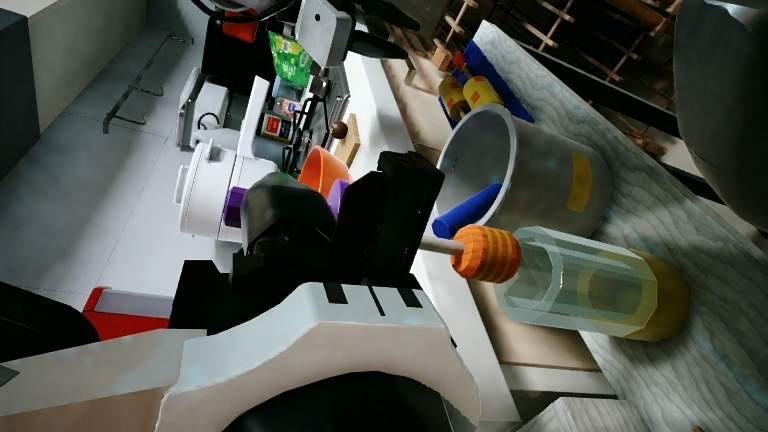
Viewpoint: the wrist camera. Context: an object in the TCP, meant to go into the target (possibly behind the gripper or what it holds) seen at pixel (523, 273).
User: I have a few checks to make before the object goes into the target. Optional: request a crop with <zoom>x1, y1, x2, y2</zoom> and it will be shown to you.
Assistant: <zoom>370, 130, 600, 360</zoom>
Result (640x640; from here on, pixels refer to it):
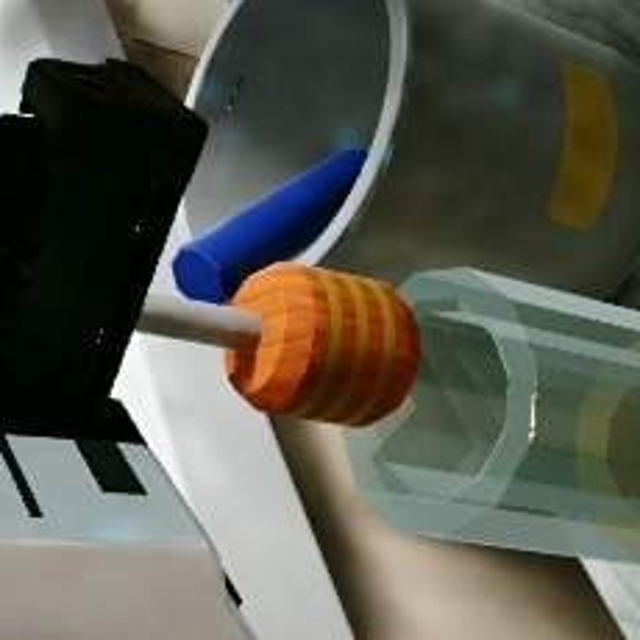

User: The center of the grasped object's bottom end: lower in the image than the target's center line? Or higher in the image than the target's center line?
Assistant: higher

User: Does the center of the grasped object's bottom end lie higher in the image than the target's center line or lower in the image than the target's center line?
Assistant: higher

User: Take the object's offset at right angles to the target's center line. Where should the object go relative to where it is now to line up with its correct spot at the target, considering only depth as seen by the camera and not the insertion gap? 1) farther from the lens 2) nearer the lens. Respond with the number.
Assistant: 2

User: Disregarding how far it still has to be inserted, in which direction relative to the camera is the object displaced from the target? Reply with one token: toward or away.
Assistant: away

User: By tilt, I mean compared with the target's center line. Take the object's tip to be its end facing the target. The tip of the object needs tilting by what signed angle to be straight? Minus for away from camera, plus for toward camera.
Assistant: -5°
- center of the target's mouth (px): (428, 399)
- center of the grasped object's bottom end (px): (383, 357)
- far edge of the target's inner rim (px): (363, 384)
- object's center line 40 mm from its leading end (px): (177, 318)
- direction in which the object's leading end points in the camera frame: [0.94, 0.19, 0.28]
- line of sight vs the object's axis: 56 degrees
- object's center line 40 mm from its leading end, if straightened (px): (188, 316)
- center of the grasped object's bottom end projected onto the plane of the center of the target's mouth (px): (411, 363)
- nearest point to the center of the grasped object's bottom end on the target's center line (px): (398, 393)
